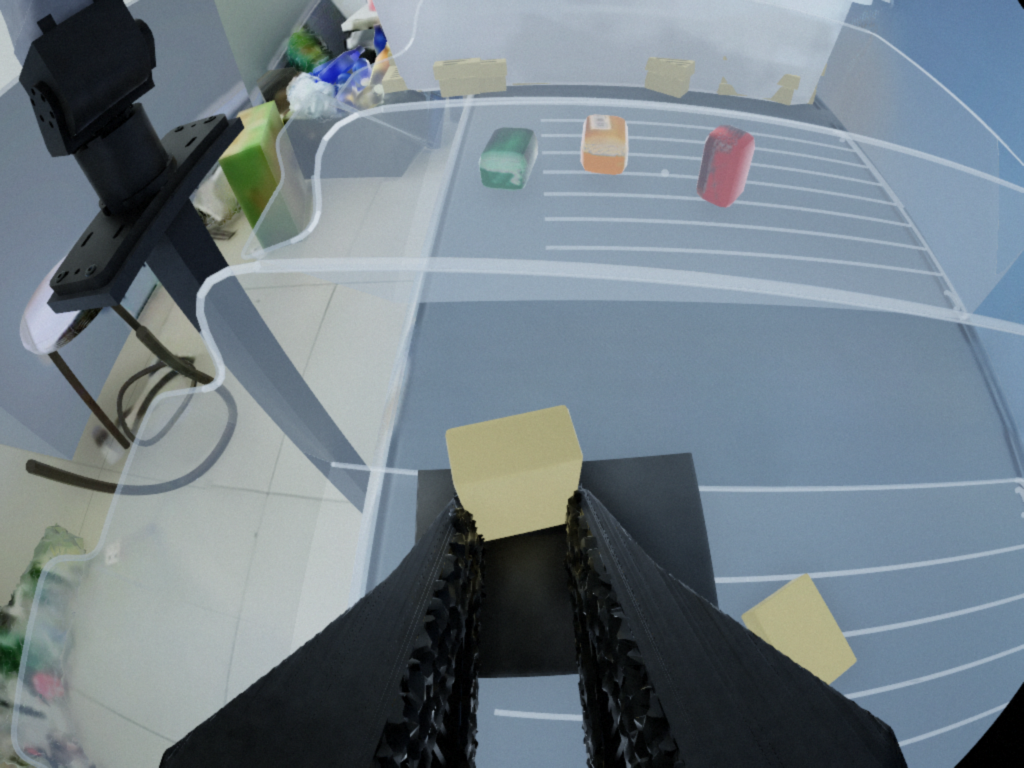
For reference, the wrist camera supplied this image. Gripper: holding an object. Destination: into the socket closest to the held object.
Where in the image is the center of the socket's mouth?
(523, 508)
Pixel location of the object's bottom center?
(519, 510)
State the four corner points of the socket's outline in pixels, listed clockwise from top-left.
(472, 485), (572, 479), (576, 532), (472, 538)
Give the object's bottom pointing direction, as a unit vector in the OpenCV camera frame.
[0.05, 0.56, 0.83]
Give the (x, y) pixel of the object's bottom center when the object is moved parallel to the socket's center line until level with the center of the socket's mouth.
(521, 517)
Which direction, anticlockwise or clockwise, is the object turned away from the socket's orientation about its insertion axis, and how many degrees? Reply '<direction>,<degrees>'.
anticlockwise,10
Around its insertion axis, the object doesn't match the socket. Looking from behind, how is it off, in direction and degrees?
Counter-clockwise by 10°
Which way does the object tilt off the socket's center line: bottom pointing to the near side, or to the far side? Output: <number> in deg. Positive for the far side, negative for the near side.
-1
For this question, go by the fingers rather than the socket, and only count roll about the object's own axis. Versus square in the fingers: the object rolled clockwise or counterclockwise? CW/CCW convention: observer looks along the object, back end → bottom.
counterclockwise
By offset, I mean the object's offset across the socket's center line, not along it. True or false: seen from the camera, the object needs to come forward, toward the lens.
False
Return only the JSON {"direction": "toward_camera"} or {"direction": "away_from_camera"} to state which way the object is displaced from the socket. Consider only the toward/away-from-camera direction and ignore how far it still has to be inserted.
{"direction": "toward_camera"}
